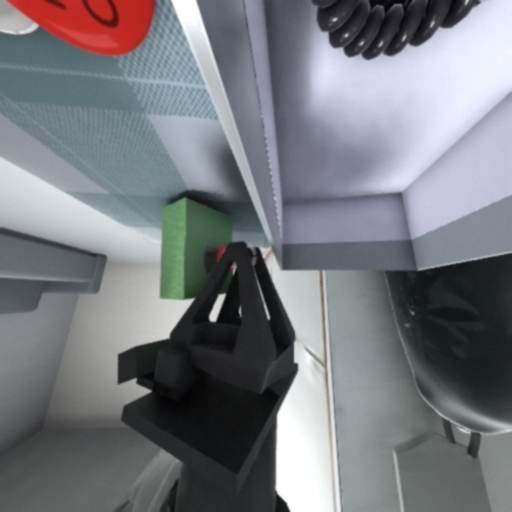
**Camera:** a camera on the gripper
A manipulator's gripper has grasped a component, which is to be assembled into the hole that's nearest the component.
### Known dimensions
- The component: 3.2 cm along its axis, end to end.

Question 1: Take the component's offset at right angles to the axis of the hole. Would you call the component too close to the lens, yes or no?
Yes
